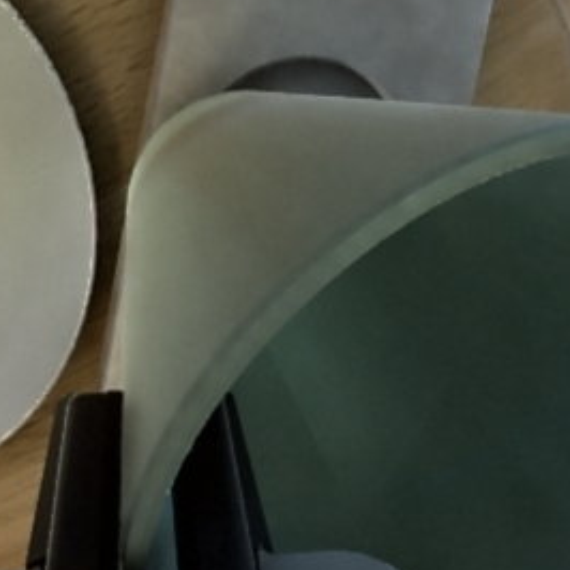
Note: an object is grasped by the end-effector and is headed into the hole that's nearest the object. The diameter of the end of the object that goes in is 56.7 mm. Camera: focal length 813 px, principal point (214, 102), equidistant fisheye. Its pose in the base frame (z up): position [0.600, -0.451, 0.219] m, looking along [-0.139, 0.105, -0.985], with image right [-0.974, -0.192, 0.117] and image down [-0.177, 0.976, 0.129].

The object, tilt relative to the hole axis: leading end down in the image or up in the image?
up

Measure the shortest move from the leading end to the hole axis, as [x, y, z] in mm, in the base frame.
[-15.2, -8.8, 0.0]

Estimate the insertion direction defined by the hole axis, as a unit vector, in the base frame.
[0.00, 0.00, -1.00]

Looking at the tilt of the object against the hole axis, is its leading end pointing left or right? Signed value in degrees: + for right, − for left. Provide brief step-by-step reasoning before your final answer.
Leading end at (239, 202)
50 mm back along its center line: (307, 277)
If it were straight, that would be at (280, 270)
The difference has a component of 27.7 px right
At about 5.39 px/mm, that's 27.7 / 5.39 = 5.1 mm
Its back end leans asin(5.1 / 50) = 6° that way, so its leading end points left
Final answer: -6

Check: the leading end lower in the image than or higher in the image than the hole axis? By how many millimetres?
lower, 5.7 mm

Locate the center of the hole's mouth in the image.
(304, 173)

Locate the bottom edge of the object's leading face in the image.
(238, 306)

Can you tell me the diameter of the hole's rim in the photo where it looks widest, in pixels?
233 px

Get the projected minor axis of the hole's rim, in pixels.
220 px

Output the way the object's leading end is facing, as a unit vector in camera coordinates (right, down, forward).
[-0.22, -0.16, 0.96]

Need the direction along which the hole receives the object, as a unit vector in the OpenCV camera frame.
[-0.12, -0.13, 0.98]

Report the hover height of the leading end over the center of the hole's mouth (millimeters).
4.4 mm

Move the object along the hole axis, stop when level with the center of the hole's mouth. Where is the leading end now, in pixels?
(237, 197)
